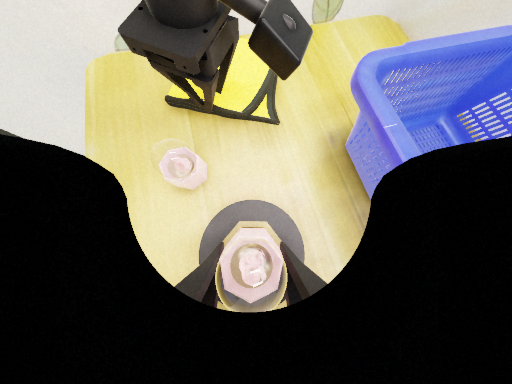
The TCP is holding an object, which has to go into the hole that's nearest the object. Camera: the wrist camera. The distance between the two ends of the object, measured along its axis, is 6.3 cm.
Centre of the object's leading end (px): (252, 254)
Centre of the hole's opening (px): (252, 251)
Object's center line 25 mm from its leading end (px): (252, 263)
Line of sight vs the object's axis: 13.8°
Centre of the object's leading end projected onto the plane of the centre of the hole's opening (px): (251, 252)
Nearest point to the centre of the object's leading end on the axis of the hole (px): (252, 253)
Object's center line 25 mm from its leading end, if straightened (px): (252, 258)
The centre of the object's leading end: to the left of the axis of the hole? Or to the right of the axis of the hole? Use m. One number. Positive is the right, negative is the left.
-0.0007
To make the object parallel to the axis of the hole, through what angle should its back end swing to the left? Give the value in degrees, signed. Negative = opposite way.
-0.8
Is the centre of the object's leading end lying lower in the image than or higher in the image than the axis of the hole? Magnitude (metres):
0.0009 m lower
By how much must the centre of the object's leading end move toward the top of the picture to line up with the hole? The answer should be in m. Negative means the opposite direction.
0.0009
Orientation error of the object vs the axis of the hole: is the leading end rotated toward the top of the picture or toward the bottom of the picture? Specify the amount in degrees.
6.4° up
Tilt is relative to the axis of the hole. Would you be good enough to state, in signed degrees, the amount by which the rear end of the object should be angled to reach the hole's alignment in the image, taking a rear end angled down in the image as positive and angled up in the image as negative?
-6.4°
